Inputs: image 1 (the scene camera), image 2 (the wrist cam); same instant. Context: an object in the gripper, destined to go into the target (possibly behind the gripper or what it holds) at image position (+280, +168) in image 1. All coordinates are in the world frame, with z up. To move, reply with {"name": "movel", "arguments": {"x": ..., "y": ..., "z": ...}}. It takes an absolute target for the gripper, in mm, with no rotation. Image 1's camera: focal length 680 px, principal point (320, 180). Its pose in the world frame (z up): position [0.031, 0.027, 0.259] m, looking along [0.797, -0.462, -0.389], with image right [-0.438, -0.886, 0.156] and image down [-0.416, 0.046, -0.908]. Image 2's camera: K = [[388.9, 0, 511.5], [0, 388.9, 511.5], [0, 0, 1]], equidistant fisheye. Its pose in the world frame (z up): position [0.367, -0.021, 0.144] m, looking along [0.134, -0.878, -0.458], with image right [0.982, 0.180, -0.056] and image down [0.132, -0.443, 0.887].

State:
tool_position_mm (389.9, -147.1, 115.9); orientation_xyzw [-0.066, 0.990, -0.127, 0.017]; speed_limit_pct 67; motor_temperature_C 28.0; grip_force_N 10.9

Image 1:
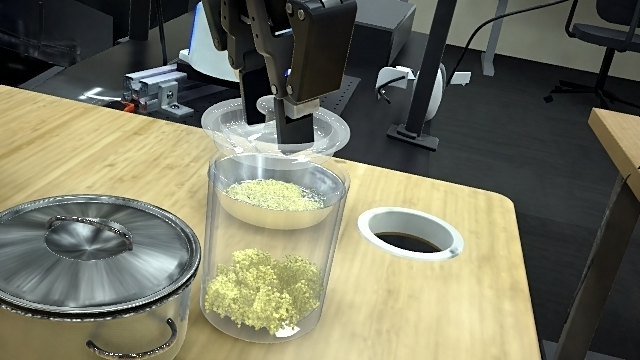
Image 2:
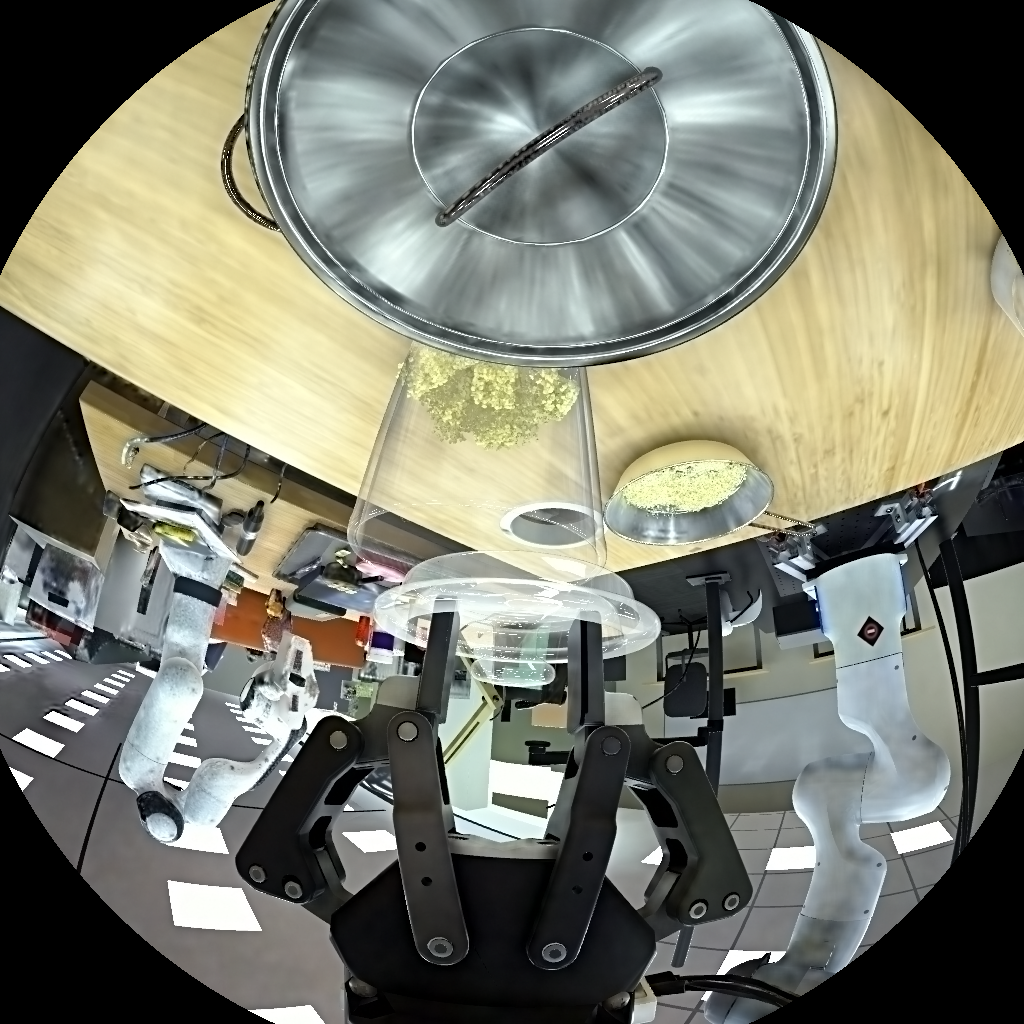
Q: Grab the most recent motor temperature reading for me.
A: 28.0 C

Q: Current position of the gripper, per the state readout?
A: (389.9, -147.1, 115.9)
